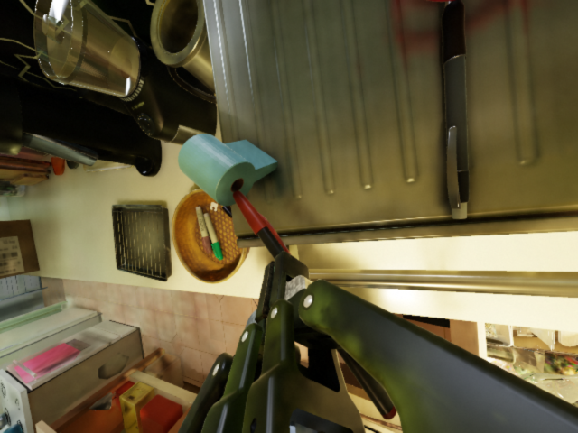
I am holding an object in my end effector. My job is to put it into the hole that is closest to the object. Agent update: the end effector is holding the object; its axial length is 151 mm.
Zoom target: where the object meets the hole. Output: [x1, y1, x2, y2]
[210, 150, 310, 250]
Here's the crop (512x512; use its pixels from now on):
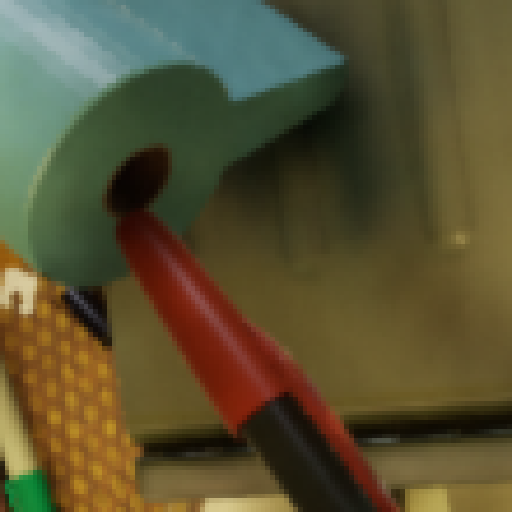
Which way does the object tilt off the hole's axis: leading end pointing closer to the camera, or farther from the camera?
Farther
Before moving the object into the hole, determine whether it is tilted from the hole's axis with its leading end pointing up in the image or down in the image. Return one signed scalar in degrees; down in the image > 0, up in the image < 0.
-13
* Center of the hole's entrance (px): [139, 182]
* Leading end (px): [133, 224]
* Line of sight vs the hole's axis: 56°
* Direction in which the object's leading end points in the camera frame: [-0.59, -0.74, 0.33]
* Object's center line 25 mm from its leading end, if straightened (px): [256, 323]
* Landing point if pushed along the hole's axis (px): [119, 212]
